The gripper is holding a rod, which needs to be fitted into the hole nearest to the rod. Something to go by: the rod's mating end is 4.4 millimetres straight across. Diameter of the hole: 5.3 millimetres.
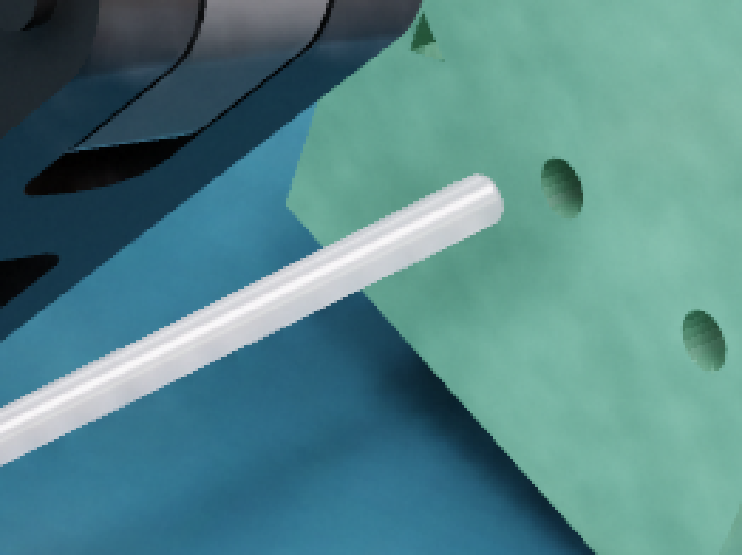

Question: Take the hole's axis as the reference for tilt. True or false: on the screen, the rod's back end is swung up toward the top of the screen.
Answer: False
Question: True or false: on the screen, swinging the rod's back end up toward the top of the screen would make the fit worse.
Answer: False
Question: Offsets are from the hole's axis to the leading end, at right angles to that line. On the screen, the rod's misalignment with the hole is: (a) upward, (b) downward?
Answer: (a) upward
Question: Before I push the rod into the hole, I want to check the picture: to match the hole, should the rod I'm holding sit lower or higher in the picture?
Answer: lower
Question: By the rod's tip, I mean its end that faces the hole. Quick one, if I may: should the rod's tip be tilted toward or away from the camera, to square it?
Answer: Away
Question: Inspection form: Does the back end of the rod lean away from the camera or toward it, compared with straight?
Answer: The back end leans 6° away from the camera.
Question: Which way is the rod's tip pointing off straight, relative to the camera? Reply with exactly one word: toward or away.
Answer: toward
